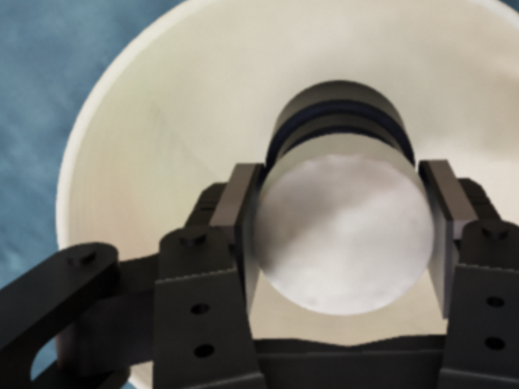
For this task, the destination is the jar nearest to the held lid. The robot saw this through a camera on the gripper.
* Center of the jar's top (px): (341, 193)
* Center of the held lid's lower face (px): (343, 211)
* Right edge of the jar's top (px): (411, 190)
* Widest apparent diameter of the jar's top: 138 px
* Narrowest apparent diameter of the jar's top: 123 px
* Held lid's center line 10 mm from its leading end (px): (343, 233)
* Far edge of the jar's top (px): (344, 254)
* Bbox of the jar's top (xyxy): [271, 130, 409, 253]
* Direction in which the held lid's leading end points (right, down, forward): [-0.03, -0.29, 0.96]
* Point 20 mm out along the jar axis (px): (343, 237)
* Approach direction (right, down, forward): [-0.03, -0.30, 0.95]
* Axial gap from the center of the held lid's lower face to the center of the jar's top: 6 mm
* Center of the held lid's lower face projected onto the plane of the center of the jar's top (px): (342, 199)
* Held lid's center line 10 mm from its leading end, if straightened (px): (344, 233)
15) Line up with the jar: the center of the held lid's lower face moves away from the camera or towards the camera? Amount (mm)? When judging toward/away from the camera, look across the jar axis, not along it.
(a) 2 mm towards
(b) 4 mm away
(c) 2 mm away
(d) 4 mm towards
a
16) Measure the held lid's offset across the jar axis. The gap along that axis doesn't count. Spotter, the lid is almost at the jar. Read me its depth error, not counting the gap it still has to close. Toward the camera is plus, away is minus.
-2 mm
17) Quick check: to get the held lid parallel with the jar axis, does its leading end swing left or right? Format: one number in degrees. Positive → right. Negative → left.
0
